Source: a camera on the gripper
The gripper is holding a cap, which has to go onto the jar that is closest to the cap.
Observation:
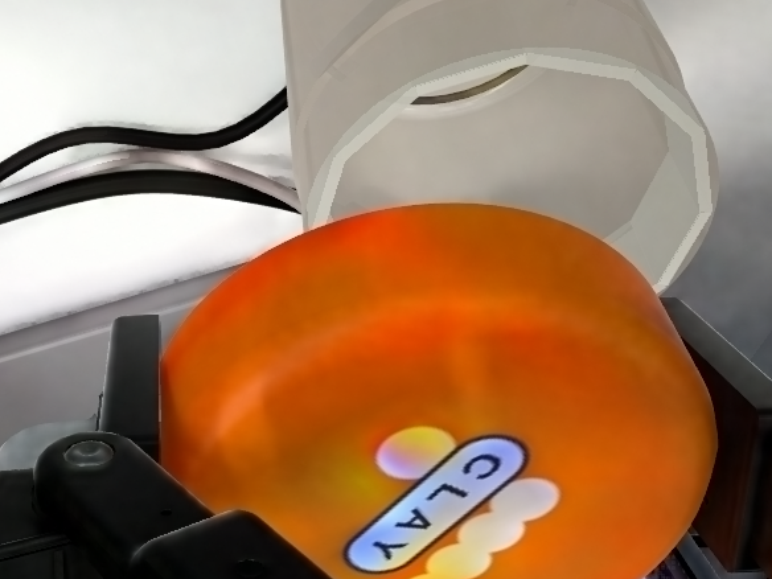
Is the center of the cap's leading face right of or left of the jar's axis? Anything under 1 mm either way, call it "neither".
left
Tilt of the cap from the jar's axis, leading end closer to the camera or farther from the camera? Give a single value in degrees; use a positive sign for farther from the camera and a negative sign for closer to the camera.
+0.9
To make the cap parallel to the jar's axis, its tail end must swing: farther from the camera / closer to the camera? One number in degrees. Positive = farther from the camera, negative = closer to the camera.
+0.9
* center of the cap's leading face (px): (407, 408)
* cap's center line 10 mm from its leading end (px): (422, 464)
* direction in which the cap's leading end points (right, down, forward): [-0.04, -0.64, 0.77]
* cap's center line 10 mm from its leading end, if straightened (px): (417, 465)
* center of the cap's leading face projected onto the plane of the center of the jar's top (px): (378, 225)
